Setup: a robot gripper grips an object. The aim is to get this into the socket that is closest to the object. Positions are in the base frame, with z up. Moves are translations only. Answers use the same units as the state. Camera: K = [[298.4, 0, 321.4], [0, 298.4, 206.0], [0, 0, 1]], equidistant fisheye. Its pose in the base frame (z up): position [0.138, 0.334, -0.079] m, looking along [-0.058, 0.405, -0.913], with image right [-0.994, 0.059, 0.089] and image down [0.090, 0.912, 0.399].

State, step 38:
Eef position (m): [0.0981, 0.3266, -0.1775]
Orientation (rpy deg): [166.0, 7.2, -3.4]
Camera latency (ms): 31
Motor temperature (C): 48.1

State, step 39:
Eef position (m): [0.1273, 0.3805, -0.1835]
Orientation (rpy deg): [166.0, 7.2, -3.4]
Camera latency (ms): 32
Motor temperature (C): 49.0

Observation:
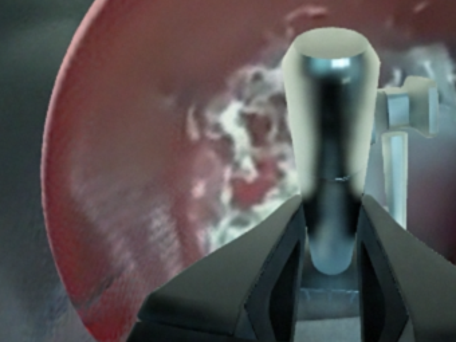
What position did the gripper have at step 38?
[0.0981, 0.3266, -0.1775]
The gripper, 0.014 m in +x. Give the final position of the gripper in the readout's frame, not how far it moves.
[0.1413, 0.3805, -0.1835]
